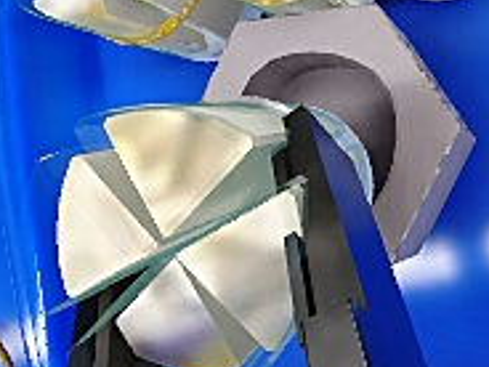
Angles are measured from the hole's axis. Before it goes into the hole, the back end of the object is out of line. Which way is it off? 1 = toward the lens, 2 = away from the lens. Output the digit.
1

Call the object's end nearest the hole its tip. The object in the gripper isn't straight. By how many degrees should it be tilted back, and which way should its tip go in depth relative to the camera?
5°, tip toward the camera

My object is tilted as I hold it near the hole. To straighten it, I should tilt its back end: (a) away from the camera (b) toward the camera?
a

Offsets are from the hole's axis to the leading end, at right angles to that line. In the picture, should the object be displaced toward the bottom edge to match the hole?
No

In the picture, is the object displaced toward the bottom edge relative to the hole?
Yes

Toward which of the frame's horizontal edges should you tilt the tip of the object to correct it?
Toward the bottom edge

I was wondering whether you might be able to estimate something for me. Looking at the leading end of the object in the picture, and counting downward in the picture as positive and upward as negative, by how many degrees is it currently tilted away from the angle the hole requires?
-9°
